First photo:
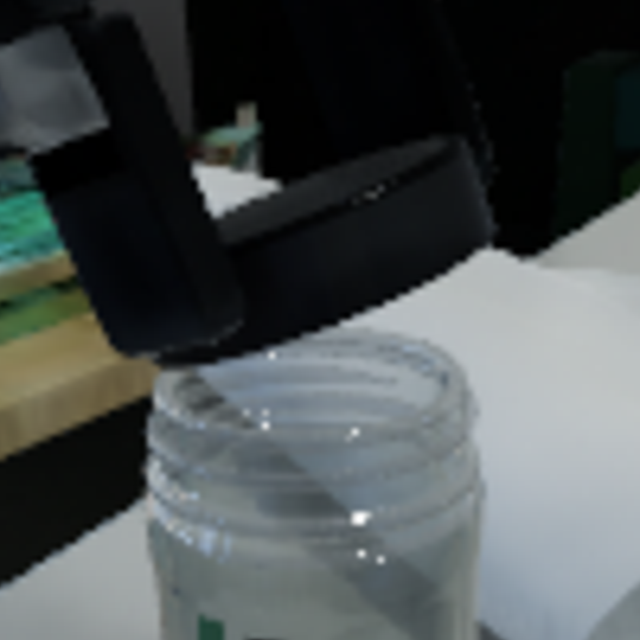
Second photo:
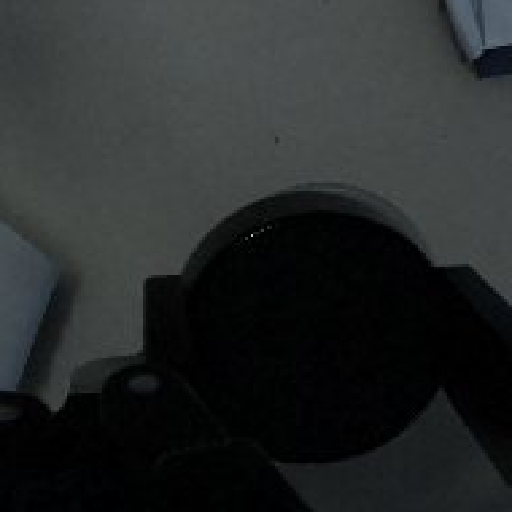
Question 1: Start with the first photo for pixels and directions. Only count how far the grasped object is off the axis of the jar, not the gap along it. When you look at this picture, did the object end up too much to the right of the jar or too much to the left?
right

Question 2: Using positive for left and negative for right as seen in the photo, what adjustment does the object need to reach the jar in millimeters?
+2 mm

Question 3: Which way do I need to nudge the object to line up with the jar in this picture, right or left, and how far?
Left, 2 mm

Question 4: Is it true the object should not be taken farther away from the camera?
Yes

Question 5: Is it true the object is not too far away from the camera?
No

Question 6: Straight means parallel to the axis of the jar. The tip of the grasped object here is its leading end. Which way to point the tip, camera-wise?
Away from the camera.

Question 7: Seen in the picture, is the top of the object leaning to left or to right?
left
